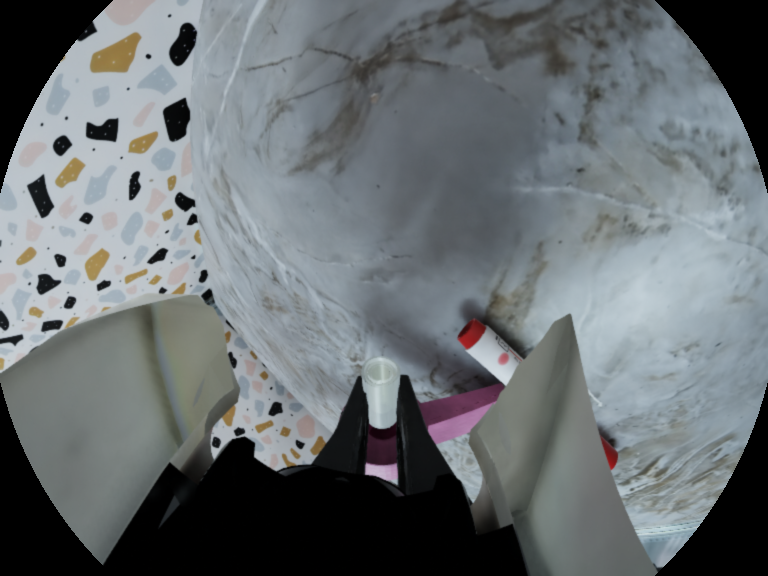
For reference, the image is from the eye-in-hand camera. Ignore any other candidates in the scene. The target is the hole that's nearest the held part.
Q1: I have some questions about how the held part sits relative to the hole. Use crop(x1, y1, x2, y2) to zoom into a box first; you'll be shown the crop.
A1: crop(340, 350, 470, 480)
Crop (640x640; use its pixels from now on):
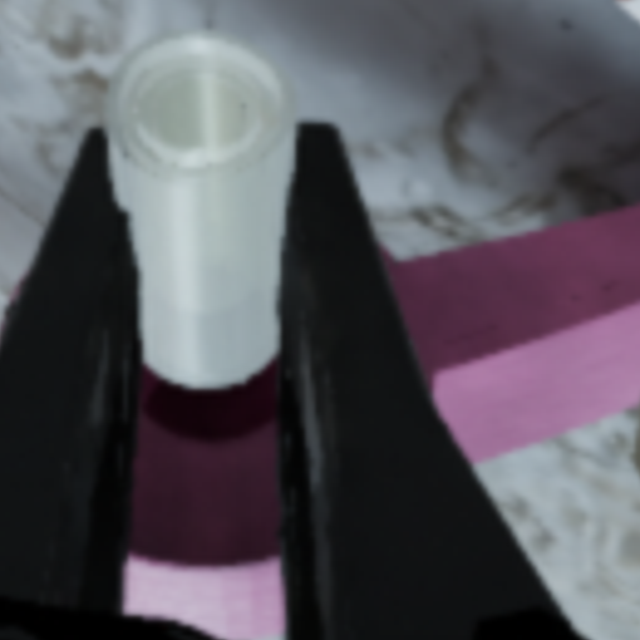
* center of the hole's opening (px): [212, 361]
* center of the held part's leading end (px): [207, 320]
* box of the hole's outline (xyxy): [125, 284, 300, 441]
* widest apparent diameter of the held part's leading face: 156 px
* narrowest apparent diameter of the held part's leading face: 132 px
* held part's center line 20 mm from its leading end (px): [203, 213]
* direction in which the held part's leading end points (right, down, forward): [0.01, 0.82, 0.58]
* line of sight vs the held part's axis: 28°
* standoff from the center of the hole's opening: 15.1 mm
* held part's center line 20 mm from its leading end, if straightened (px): [198, 229]
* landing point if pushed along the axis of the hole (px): [212, 374]

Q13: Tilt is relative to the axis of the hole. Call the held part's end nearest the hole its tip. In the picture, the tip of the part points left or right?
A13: left

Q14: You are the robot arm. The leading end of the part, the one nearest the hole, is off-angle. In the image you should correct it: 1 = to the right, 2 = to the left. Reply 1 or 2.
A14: 1

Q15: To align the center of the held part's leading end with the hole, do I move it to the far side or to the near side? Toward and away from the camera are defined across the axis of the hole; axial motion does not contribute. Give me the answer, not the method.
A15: far side

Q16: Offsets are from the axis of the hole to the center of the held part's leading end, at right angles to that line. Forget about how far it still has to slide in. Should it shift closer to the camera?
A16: No

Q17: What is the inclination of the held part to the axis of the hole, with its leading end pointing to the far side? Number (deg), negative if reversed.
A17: -5

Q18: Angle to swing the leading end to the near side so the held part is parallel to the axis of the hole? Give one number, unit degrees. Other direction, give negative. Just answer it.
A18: -5
